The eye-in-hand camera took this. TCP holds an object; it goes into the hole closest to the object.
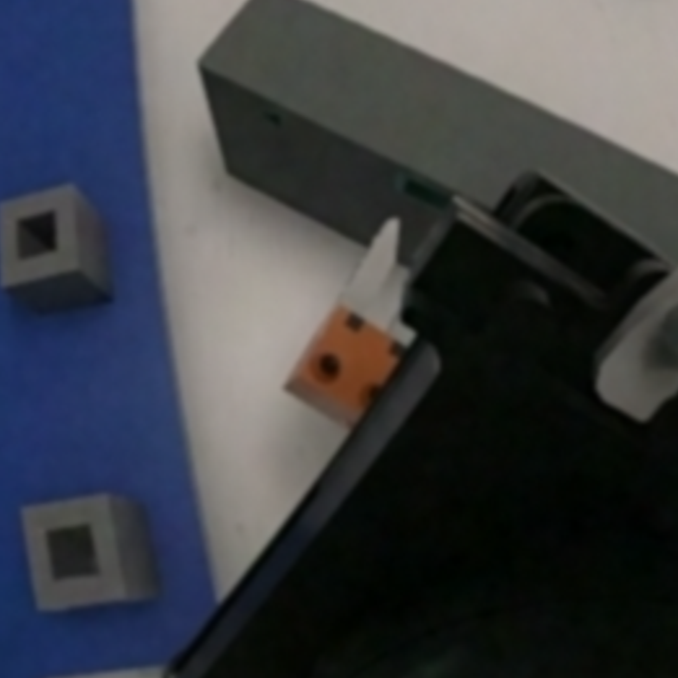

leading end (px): (421, 241)
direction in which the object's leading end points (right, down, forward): [0.43, -0.72, 0.54]
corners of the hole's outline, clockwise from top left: (403, 174), (488, 216), (482, 231), (401, 191)
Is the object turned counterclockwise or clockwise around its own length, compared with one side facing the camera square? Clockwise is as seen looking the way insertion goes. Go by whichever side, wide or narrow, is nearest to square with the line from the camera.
clockwise
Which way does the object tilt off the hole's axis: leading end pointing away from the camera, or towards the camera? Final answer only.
away
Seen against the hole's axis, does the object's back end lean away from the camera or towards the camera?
towards
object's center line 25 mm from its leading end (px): (378, 318)
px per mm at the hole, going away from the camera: 1.6
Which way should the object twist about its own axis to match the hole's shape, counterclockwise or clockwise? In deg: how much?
16° counterclockwise
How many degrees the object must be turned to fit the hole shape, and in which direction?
16° counterclockwise
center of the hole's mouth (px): (443, 203)
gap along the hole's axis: 12.5 mm
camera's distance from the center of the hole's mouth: 22.0 cm
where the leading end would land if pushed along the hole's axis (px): (442, 204)
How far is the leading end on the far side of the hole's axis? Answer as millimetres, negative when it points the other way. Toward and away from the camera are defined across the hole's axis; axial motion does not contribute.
0.5
